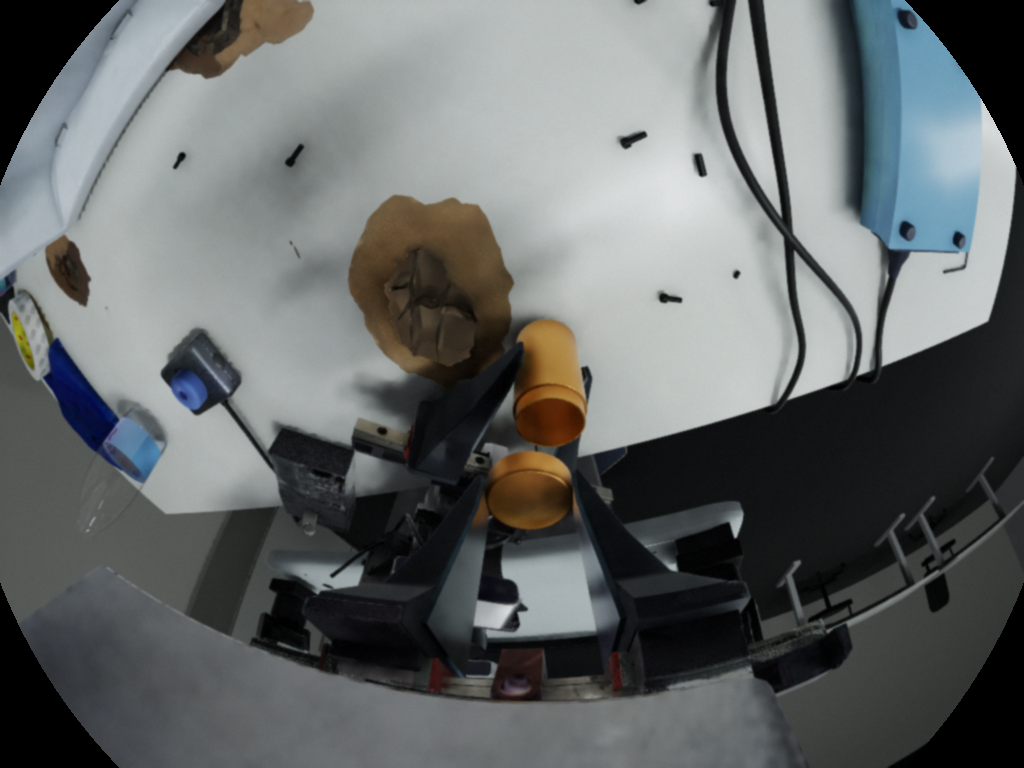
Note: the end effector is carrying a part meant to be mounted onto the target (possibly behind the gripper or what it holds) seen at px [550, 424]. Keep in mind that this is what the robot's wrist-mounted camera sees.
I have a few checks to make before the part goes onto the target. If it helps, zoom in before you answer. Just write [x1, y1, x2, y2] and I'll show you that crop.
[420, 310, 640, 530]
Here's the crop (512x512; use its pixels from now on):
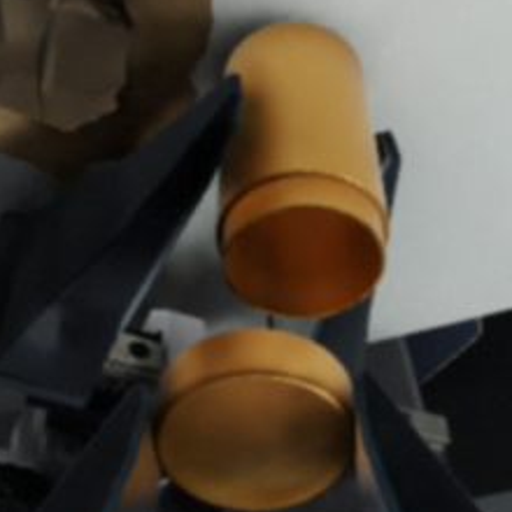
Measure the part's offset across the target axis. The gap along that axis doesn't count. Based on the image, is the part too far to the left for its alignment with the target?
Yes
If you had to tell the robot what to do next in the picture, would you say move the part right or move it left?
I'd say move it right.
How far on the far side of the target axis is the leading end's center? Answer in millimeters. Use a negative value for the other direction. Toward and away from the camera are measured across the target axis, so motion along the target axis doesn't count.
5
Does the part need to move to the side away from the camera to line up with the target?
No
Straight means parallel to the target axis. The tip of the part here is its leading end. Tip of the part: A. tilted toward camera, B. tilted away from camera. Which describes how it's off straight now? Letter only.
B
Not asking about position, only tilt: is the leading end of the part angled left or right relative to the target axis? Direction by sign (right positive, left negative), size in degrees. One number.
-1
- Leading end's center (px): (255, 405)
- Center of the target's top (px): (304, 265)
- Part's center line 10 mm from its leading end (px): (254, 447)
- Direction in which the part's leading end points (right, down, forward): [0.04, -0.47, 0.88]
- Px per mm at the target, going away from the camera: 3.7
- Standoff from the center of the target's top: 28 mm
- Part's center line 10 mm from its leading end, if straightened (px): (254, 455)
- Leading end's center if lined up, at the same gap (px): (309, 387)
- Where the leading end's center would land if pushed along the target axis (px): (256, 284)
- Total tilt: 12 deg
